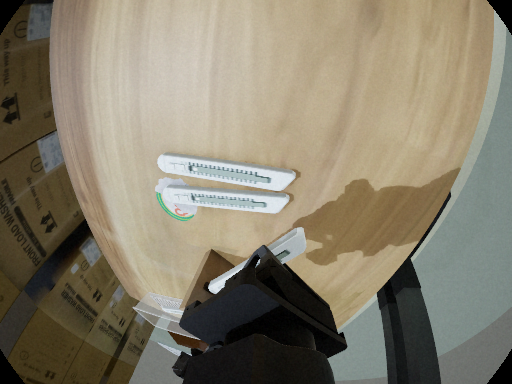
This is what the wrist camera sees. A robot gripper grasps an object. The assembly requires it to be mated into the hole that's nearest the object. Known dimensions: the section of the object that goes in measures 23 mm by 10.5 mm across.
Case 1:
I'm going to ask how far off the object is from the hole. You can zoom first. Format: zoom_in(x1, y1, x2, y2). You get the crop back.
zoom_in(170, 240, 270, 340)
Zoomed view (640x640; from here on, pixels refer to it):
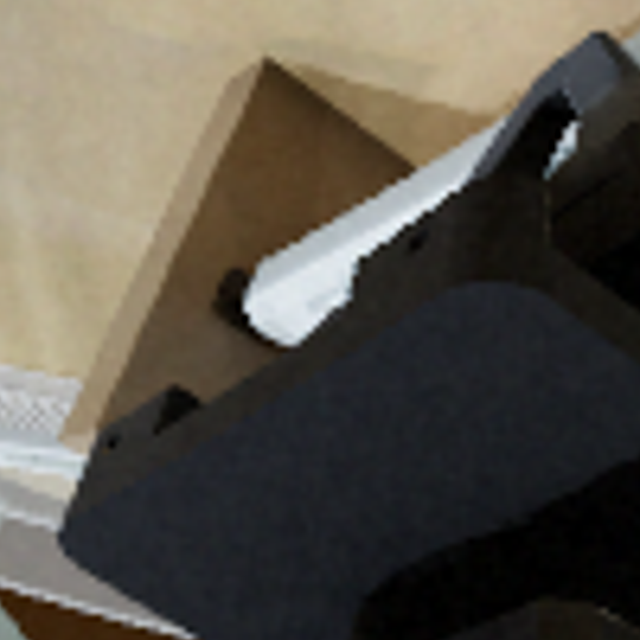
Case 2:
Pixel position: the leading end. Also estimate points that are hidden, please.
[275, 317]
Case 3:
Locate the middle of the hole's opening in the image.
[267, 317]
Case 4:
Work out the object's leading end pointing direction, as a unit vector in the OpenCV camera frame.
[-0.66, 0.58, 0.47]
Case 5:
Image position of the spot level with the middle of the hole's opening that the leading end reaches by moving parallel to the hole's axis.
[259, 323]
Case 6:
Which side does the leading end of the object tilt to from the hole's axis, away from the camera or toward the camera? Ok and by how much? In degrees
0°
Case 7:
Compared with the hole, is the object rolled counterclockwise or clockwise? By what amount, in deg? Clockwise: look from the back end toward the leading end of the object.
1° counterclockwise
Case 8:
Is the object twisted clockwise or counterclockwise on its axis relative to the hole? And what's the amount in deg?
1° counterclockwise
